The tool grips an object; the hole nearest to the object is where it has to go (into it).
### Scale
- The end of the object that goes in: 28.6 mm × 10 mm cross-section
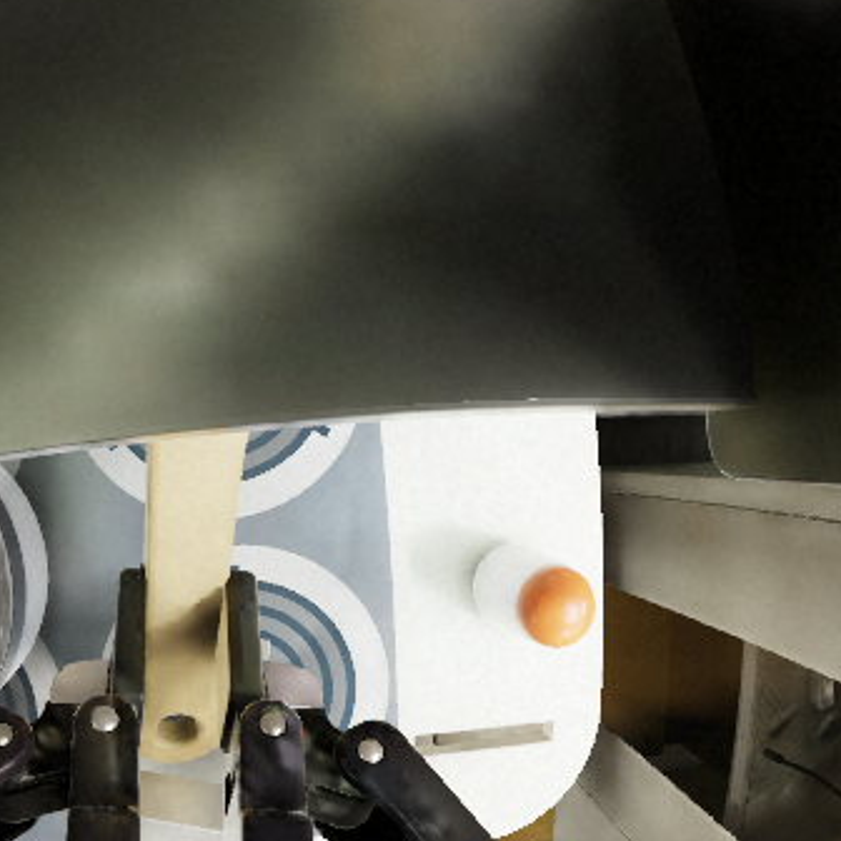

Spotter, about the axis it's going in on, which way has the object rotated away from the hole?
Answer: Counterclockwise

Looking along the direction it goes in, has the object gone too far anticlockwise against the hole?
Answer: Yes

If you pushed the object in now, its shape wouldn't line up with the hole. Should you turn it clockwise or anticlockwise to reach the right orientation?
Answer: Turn it clockwise.

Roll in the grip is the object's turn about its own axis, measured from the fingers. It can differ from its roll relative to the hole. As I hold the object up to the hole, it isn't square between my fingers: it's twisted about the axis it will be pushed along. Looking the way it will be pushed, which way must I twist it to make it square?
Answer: Clockwise

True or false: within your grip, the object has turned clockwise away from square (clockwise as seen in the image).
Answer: False

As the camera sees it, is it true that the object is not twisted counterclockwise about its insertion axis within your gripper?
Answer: No
